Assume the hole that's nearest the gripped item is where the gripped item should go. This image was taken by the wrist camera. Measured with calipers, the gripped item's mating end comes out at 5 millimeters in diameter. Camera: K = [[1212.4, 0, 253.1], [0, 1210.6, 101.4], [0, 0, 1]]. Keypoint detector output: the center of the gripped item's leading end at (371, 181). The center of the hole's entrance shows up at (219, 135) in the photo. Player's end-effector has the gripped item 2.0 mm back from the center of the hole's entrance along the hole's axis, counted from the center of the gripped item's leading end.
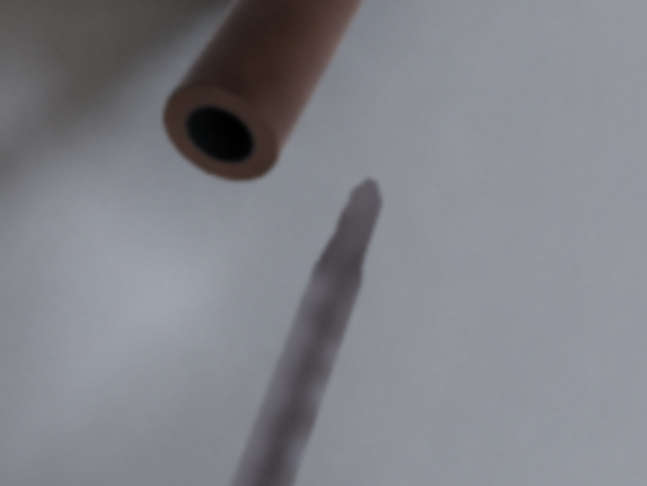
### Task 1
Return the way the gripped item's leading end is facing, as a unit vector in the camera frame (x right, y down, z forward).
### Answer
[0.31, -0.62, 0.72]
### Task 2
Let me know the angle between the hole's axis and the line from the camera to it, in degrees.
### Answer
49°
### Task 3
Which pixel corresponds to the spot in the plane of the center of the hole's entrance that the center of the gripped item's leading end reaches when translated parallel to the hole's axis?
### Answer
(377, 168)
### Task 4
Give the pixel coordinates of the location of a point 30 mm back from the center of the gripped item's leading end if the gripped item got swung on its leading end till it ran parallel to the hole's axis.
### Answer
(269, 406)
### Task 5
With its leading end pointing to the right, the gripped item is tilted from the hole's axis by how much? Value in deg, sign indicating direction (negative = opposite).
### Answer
-3
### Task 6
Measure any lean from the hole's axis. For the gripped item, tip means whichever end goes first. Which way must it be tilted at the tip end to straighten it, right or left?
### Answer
right
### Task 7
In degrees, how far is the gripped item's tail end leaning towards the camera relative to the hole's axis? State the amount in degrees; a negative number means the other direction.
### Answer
3
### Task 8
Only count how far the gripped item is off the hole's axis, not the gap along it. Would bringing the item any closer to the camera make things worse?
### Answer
Yes
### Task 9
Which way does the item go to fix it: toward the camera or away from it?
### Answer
Away from the camera, 7.1 mm.
